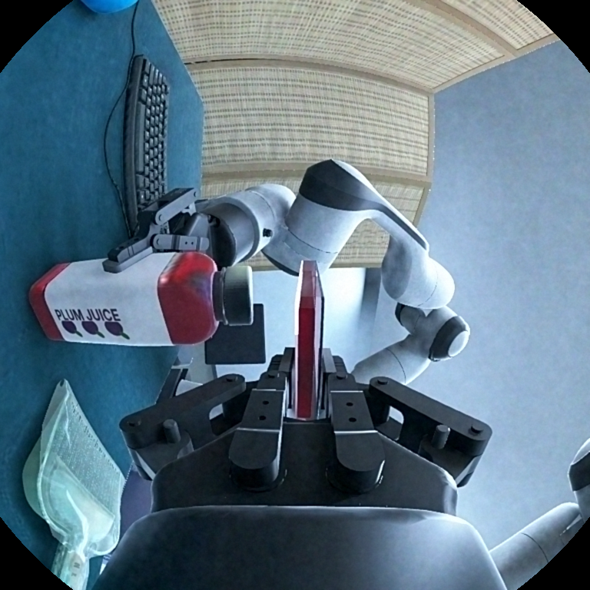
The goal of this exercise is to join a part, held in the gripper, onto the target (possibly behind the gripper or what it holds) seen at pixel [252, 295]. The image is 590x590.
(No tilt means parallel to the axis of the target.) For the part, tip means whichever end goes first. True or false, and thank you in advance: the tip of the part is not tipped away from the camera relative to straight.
False
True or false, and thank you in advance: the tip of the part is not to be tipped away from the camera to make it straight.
True
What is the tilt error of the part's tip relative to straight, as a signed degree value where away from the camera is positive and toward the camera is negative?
+11°
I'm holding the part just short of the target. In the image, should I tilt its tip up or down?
Down
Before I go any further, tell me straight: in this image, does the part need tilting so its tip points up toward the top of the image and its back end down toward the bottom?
No
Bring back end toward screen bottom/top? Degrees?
Toward screen top, 3°
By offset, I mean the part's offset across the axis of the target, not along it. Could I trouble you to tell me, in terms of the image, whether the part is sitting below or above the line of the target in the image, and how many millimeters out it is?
Below, 25.8 mm
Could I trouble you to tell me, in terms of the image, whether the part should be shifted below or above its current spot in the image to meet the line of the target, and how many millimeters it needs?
Above, 25.8 mm
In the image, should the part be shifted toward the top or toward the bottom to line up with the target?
Toward the top
